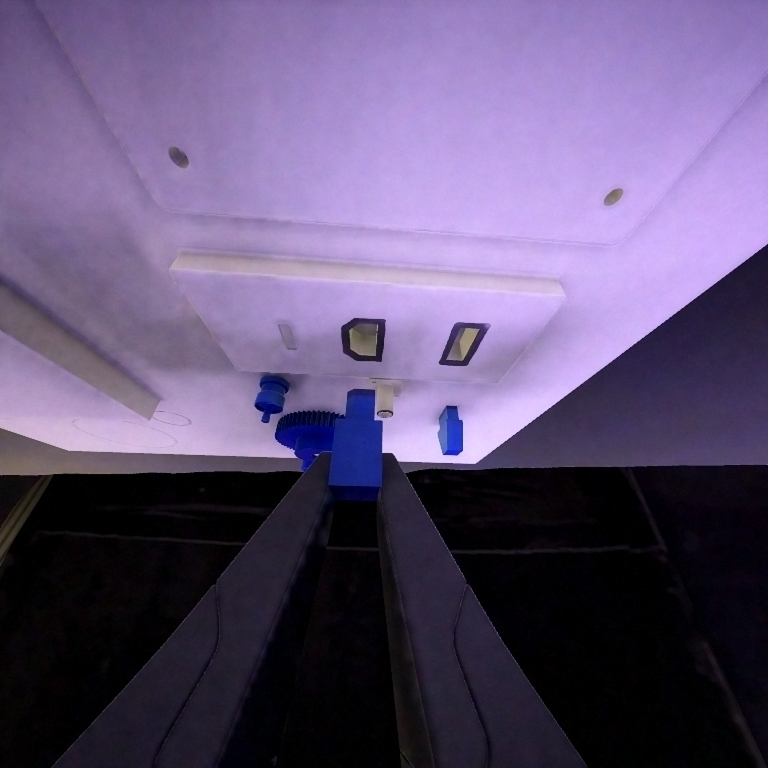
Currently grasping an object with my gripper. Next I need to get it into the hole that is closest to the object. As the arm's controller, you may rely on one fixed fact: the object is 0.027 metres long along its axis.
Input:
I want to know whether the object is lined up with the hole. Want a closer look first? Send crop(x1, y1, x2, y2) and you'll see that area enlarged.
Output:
crop(200, 230, 520, 550)
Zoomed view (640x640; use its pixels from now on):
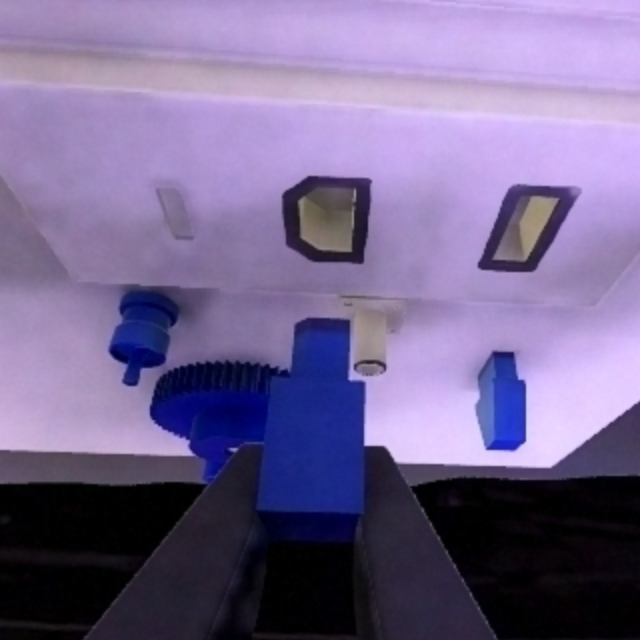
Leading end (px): [321, 344]
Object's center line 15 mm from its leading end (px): [315, 439]
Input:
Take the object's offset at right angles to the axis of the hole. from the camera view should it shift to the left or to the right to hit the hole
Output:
to the left
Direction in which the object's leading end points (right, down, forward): [0.01, -0.85, 0.53]
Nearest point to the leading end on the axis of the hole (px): [317, 350]
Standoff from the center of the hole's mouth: 26 mm
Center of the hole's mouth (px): [326, 223]
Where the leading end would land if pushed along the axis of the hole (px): [330, 216]
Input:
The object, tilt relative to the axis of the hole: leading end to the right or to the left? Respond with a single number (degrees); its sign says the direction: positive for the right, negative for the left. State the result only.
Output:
0
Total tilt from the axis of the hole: 0 deg
